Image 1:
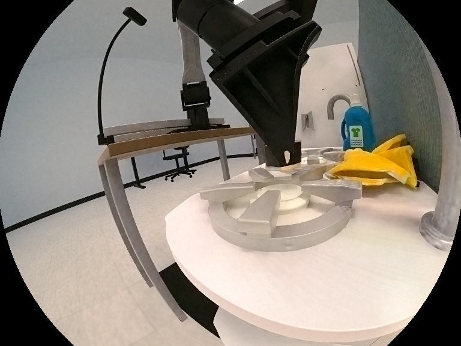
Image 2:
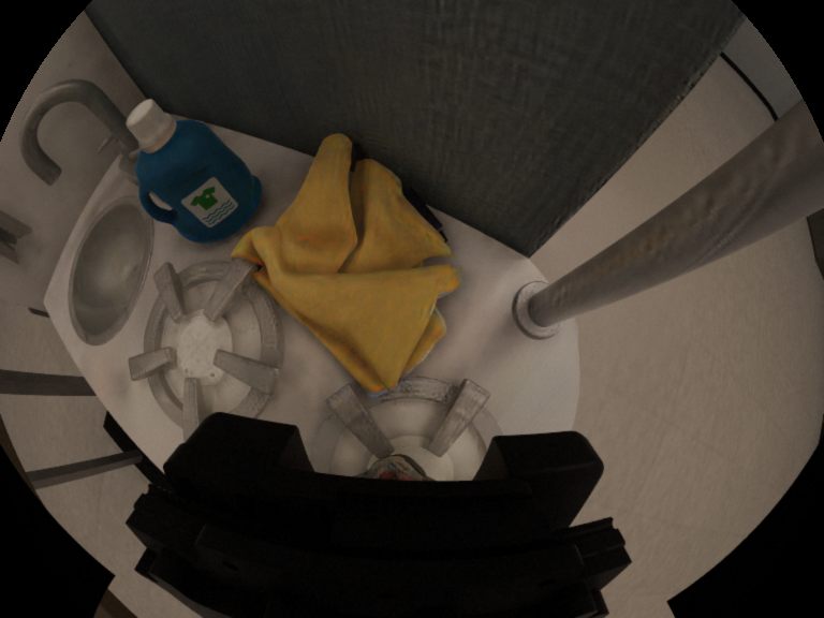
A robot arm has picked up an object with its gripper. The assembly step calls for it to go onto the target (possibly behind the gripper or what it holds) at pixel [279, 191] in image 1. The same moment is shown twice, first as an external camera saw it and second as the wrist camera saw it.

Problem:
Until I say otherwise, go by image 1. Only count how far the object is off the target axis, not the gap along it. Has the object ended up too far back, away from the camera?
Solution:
Yes

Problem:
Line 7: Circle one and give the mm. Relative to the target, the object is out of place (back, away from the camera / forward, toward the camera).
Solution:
Back, away from the camera, 8.6 mm

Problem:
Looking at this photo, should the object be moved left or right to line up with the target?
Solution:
It should be moved left.
